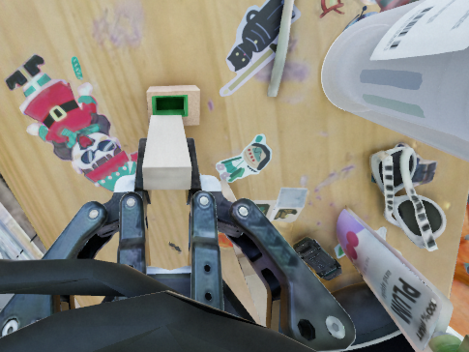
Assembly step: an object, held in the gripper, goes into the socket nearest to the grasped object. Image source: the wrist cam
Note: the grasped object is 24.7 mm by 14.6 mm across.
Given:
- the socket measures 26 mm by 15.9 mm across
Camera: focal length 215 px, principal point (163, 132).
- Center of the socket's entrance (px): (170, 106)
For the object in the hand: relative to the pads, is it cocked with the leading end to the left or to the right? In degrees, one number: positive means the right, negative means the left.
0
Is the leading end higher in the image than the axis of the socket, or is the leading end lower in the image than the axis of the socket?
Lower
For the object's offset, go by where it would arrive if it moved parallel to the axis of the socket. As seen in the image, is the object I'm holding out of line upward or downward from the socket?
downward
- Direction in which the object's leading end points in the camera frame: [0.00, -0.41, 0.91]
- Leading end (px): (166, 123)
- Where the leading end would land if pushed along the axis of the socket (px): (166, 120)
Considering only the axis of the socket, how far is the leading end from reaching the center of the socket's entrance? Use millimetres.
Hard to tell when looking along the axis: roughly 0 to 10 mm. A look from the side would help.
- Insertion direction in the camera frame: [0.02, -0.32, 0.95]
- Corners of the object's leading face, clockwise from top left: (150, 115), (181, 114), (180, 131), (151, 131)
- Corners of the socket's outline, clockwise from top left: (154, 97), (185, 96), (185, 115), (155, 116)
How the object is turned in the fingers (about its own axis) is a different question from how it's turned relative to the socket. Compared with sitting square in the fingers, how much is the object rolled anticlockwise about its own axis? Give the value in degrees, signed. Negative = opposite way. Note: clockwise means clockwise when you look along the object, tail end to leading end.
-1
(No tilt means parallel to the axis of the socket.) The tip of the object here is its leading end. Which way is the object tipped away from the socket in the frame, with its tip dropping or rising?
rising
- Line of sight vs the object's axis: 22°
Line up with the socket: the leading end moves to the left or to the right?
Right
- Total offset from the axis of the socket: 13.0 mm
